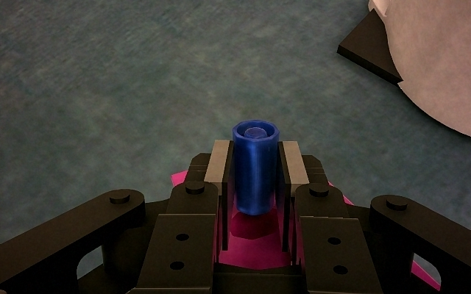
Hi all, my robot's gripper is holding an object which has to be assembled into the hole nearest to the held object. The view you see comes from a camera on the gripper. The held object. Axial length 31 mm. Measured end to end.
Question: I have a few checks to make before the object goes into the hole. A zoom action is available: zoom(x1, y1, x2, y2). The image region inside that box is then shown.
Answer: zoom(170, 120, 330, 280)
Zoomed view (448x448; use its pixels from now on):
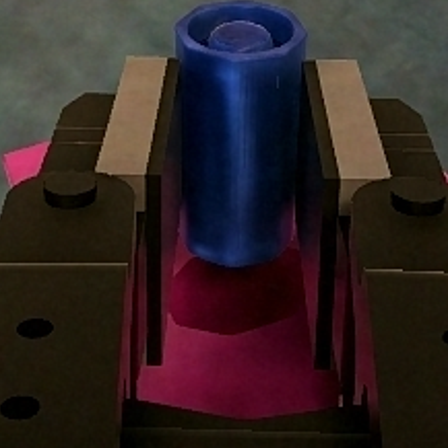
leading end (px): [235, 233]
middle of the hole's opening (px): [239, 285]
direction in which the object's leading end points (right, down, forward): [0.00, 0.87, 0.48]
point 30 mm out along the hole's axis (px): [197, 83]
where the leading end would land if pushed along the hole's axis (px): [240, 256]

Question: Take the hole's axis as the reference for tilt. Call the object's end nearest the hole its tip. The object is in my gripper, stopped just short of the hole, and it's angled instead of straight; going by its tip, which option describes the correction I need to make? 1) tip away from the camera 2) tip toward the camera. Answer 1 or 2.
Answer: 2

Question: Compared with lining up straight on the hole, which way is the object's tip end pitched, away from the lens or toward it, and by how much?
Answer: Away from the lens, 5°

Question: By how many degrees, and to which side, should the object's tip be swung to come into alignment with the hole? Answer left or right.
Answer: 10 degrees, right

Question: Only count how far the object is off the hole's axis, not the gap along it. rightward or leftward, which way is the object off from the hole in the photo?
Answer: rightward

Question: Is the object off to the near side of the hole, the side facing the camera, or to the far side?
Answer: far
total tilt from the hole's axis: 11 degrees
